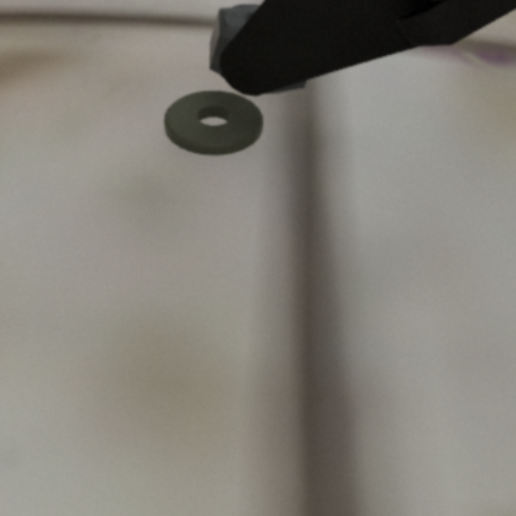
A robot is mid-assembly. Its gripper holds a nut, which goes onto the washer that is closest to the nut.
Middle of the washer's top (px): (213, 115)
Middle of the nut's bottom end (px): (254, 68)
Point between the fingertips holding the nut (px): (244, 62)
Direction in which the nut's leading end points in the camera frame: [-0.34, 0.68, 0.65]
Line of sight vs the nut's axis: 60 deg
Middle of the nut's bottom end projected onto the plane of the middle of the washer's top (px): (251, 105)
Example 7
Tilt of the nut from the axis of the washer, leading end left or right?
Left
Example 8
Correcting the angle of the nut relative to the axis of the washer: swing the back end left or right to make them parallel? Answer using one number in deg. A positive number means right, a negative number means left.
-12
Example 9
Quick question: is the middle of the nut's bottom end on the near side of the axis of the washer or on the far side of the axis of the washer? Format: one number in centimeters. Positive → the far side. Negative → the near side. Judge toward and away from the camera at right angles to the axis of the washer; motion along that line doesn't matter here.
+0.35
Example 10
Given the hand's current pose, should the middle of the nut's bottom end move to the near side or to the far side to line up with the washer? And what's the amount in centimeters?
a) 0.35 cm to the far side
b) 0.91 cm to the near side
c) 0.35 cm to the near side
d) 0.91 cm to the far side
c
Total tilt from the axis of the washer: 12 deg
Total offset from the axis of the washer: 0.70 cm
